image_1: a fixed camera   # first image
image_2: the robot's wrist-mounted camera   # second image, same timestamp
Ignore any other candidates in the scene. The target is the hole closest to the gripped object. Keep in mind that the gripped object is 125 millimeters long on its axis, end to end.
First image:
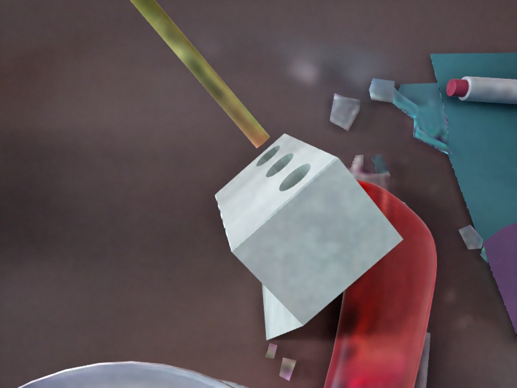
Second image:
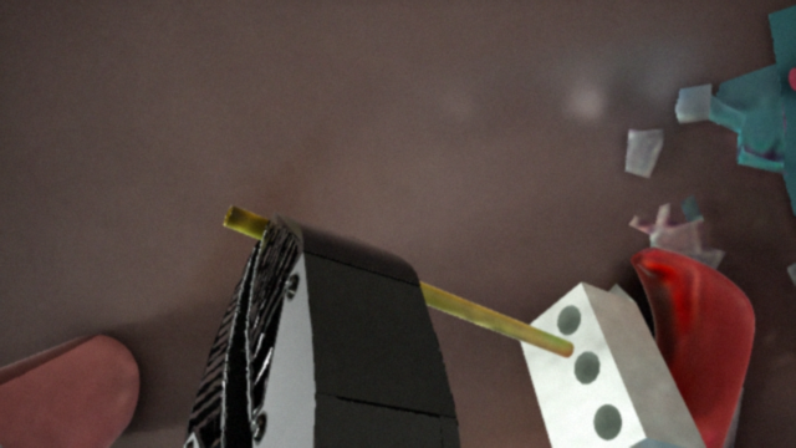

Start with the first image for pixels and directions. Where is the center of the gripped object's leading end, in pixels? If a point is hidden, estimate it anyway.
[263, 142]

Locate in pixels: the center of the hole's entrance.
[279, 165]

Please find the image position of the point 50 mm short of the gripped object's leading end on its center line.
[159, 19]

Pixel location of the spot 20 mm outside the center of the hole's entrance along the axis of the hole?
[240, 119]

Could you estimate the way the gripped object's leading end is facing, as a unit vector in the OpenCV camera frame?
[0.64, 0.73, 0.22]

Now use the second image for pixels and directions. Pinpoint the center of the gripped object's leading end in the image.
[567, 349]

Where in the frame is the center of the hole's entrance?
[586, 367]

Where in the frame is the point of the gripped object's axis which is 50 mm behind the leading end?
[454, 304]

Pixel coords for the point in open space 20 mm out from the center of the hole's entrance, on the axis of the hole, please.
[545, 355]

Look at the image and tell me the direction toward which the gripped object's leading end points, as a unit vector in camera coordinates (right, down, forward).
[0.84, 0.37, 0.40]

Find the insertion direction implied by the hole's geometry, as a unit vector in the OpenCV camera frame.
[0.84, 0.32, 0.45]

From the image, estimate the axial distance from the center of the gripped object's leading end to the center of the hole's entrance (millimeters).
8.5 mm

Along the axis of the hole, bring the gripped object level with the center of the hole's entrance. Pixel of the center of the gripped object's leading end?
[584, 355]

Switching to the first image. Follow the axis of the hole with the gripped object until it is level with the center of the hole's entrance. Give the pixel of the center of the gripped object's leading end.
[278, 160]

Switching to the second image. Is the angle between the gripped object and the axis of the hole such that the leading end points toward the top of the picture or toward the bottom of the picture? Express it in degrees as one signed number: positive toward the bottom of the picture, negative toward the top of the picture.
3

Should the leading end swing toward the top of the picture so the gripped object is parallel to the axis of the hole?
yes

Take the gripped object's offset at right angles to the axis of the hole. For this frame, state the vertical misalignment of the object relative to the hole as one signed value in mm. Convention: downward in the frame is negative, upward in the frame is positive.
+4.0 mm

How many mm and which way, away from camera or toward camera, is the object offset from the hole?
2.4 mm away from the camera.

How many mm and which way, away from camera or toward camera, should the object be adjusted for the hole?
2.4 mm toward the camera.

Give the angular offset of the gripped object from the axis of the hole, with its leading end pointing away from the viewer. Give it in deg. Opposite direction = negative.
-2

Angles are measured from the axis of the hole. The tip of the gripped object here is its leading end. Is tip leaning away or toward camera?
toward
